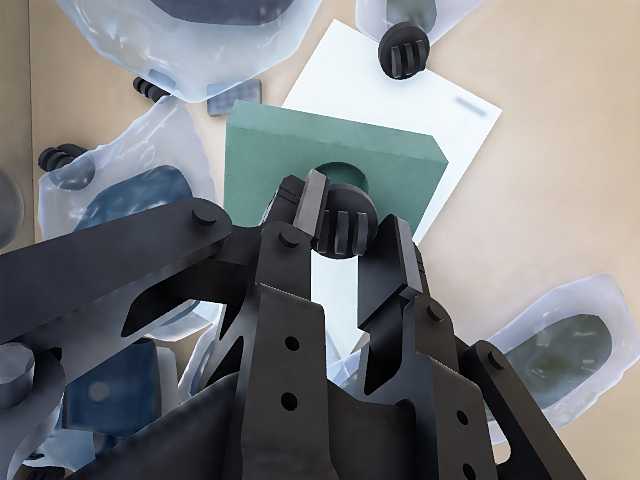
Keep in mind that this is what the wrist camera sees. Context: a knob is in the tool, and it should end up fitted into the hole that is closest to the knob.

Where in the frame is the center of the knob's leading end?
(339, 217)
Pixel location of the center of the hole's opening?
(335, 191)
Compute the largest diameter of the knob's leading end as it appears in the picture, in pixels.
73
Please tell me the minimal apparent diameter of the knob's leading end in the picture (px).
67
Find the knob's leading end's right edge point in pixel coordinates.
(375, 212)
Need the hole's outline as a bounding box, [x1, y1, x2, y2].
[302, 161, 368, 218]
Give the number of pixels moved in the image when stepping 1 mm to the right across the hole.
2.4
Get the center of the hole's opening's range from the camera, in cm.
15.1 cm
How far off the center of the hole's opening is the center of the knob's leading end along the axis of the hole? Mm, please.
19.9 mm
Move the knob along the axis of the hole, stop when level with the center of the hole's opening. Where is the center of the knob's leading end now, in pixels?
(335, 188)
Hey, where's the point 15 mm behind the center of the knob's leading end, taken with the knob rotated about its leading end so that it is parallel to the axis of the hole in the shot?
(342, 244)
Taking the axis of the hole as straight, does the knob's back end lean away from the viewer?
No
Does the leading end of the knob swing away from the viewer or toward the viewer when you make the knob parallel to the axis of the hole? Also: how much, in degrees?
15° toward
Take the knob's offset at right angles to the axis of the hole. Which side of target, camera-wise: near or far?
Near.
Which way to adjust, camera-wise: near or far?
Far.
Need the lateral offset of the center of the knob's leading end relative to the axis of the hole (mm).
1.7
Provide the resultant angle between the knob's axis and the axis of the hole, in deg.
15
